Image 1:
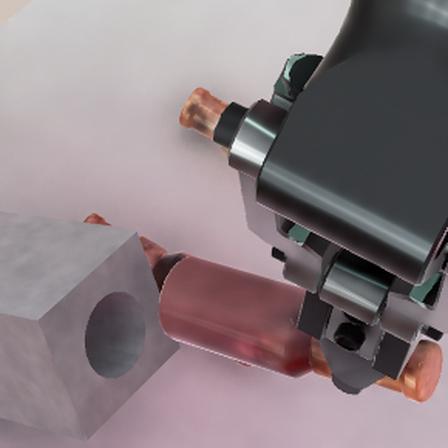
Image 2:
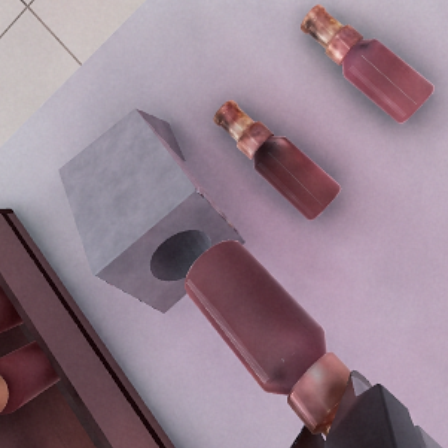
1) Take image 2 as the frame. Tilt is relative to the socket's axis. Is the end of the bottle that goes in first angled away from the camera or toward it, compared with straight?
toward
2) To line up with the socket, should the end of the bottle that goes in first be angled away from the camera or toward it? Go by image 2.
away
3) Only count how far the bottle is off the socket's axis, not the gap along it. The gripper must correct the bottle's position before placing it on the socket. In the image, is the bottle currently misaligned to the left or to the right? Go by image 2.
To the right
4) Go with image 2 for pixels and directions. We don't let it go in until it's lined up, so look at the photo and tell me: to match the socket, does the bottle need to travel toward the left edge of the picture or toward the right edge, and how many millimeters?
Toward the left edge, 6 mm
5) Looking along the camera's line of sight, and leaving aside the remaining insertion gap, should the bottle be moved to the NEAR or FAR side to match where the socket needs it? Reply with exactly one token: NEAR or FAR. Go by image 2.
FAR
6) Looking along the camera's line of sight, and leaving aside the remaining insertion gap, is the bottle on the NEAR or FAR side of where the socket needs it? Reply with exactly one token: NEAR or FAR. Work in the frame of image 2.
NEAR
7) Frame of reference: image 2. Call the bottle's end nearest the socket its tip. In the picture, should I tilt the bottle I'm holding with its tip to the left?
No
